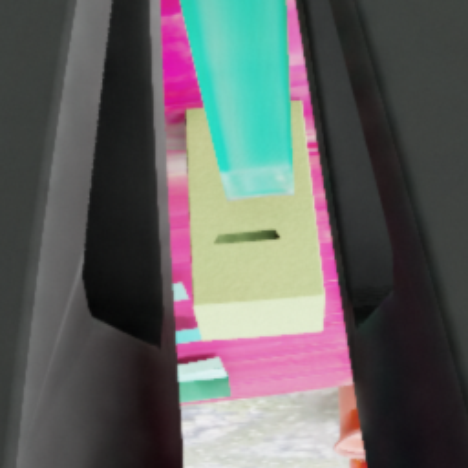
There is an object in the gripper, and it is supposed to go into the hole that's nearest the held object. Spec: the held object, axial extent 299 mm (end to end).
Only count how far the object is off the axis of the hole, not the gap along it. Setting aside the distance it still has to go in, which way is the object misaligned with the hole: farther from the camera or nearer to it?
Nearer

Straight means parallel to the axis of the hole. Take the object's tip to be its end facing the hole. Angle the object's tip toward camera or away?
toward

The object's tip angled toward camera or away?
away

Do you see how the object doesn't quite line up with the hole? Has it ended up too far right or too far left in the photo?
It's ended up too far right.
